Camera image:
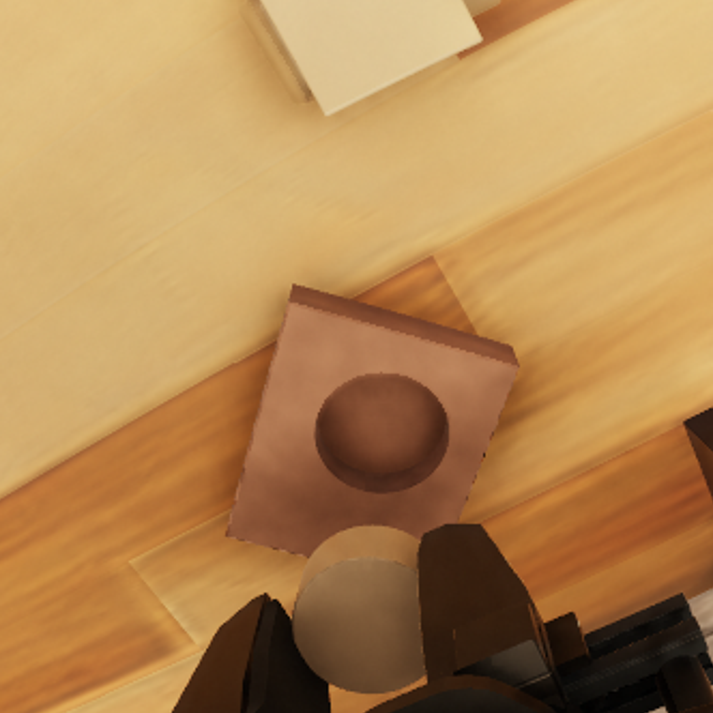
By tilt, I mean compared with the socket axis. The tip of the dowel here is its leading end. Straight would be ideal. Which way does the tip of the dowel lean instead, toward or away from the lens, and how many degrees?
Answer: Away from the lens, 10°

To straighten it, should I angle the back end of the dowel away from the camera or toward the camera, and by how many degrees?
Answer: Away from the camera, 10 degrees

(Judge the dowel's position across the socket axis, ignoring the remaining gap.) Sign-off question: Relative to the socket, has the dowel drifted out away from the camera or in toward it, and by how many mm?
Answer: Out away from the camera, 16.0 mm

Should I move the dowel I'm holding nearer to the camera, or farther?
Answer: I should move it nearer.

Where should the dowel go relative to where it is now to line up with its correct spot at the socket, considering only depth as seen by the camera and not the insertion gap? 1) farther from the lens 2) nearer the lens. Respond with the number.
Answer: 2

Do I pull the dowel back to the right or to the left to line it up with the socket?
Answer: right

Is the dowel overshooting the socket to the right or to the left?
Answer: left

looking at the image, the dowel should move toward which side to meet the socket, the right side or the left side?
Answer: the right side
